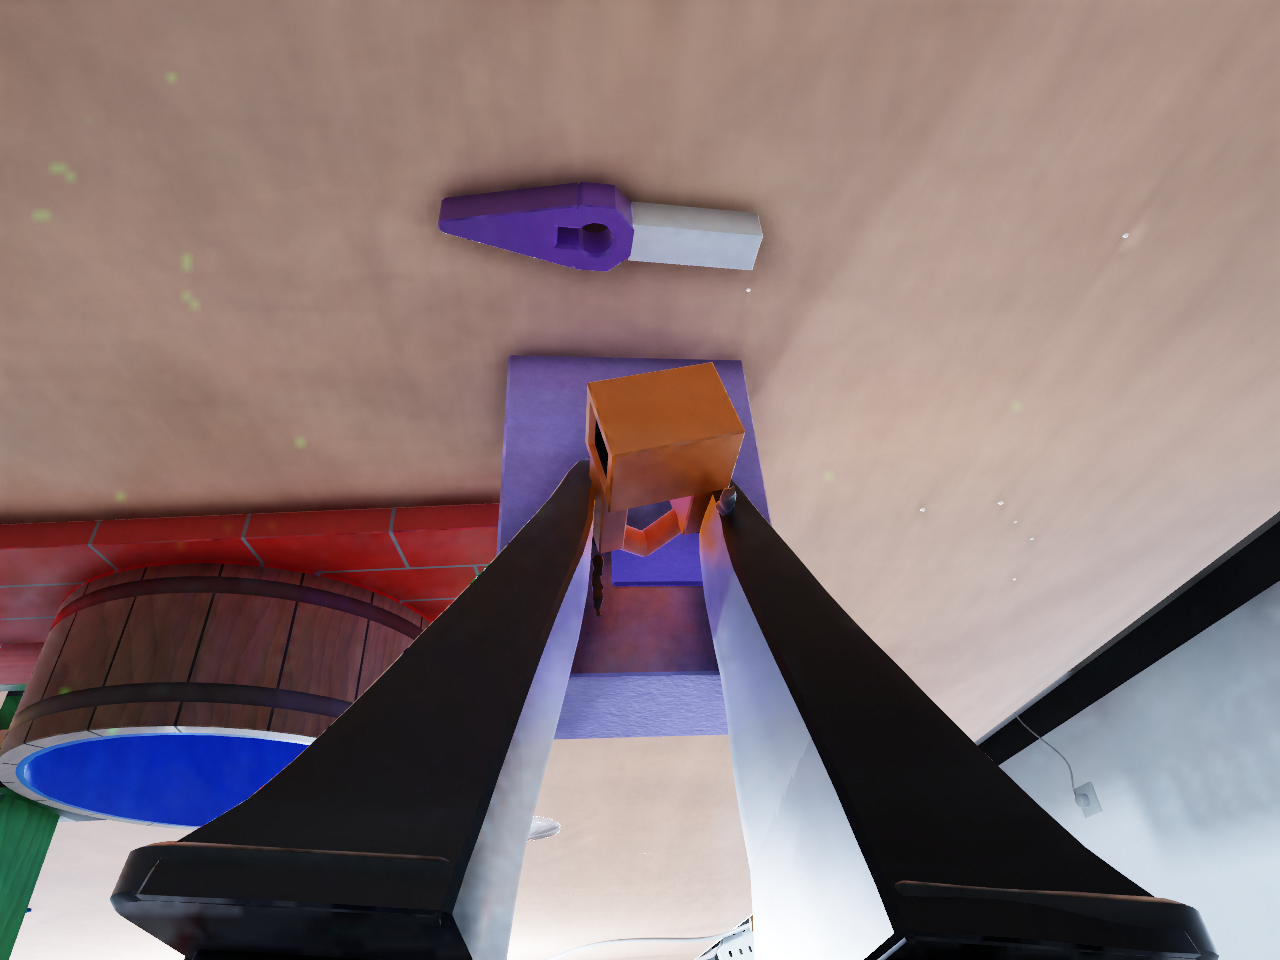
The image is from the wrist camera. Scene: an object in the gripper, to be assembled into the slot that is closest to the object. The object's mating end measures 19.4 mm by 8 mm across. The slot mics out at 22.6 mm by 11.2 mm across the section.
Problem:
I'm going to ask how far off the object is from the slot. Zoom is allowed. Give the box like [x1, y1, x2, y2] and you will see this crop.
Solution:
[540, 310, 840, 610]
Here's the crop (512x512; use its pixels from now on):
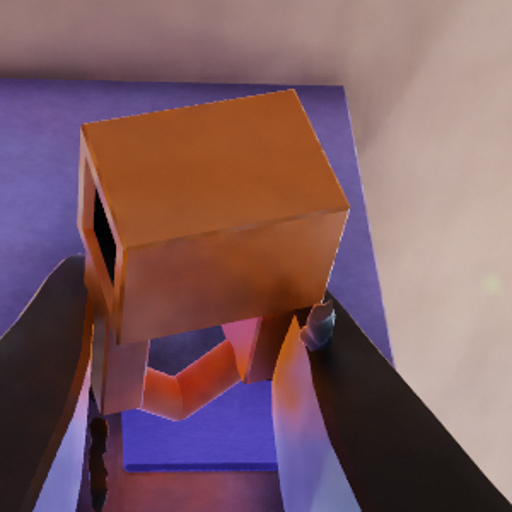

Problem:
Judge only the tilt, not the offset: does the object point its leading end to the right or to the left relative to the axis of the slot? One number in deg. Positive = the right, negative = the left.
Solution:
0

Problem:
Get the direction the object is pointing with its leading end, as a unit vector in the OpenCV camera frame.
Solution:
[-0.08, 0.58, 0.81]

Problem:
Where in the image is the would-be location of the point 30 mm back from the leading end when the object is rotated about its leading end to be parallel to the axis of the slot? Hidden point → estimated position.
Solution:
[204, 237]

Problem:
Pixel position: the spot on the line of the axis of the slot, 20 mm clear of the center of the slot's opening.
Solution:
[250, 321]

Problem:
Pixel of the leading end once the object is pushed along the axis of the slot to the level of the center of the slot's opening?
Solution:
[173, 418]

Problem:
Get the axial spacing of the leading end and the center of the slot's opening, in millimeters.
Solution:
2.0 mm

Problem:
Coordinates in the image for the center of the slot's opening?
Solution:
[225, 425]

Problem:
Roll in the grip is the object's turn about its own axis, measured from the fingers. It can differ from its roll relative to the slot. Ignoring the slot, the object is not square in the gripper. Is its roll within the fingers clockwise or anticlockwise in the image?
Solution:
Anticlockwise

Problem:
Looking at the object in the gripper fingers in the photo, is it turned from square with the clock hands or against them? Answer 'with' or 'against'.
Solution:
against

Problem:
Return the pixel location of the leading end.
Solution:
[175, 408]

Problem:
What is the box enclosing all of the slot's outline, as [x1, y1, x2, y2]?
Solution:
[120, 380, 334, 472]

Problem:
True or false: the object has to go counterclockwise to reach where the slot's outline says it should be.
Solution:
False.

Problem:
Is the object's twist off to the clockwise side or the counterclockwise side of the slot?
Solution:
counterclockwise

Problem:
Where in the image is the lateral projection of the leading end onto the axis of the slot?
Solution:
[228, 415]

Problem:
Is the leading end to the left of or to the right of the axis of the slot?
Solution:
Left

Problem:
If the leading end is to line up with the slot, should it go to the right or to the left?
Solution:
Right
